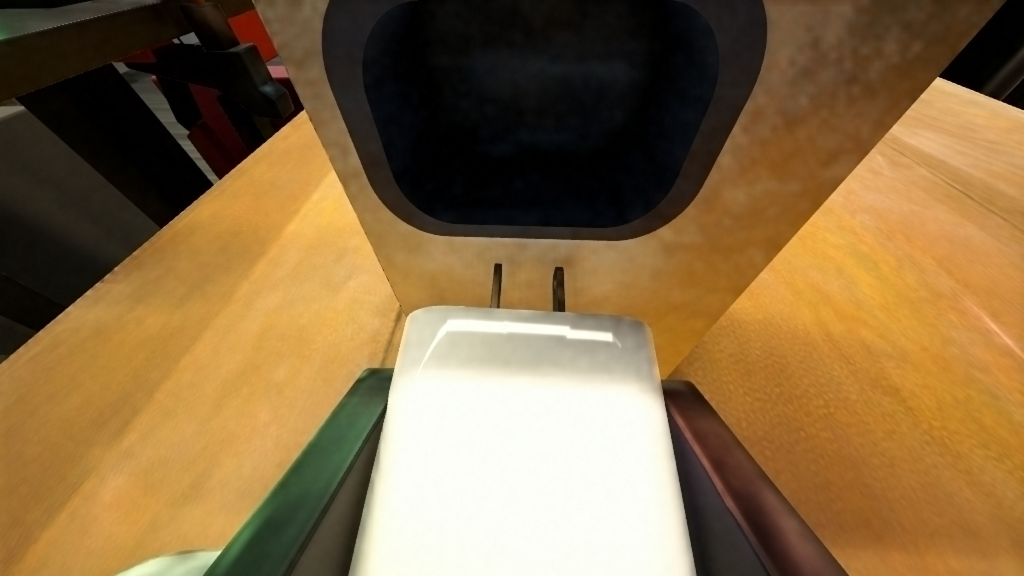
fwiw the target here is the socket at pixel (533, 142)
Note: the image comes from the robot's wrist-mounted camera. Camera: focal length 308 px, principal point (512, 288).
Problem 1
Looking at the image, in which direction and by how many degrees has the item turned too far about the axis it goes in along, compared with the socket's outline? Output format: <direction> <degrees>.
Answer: clockwise 3
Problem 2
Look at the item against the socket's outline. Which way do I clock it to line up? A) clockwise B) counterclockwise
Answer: B
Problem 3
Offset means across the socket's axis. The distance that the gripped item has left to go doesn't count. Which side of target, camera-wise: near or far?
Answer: Far.
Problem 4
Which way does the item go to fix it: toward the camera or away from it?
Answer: Toward the camera, 27 mm.
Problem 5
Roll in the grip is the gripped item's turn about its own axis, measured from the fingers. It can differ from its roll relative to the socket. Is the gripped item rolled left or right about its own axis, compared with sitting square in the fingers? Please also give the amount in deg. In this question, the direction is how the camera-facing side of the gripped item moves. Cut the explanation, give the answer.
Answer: right, 1 degree
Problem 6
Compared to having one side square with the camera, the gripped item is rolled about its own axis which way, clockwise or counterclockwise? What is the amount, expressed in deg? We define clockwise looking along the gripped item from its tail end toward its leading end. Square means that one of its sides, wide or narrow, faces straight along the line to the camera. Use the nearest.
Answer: clockwise, 3 degrees
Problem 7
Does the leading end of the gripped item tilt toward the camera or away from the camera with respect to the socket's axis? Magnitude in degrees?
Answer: toward, 10 degrees
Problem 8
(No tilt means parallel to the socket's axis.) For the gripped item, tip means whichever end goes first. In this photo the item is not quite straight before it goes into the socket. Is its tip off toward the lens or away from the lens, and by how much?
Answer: Toward the lens, 10°
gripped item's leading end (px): (528, 269)
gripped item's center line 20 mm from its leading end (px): (525, 360)
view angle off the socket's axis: 25 degrees
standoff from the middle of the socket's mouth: 1 mm
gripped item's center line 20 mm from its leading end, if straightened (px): (525, 353)
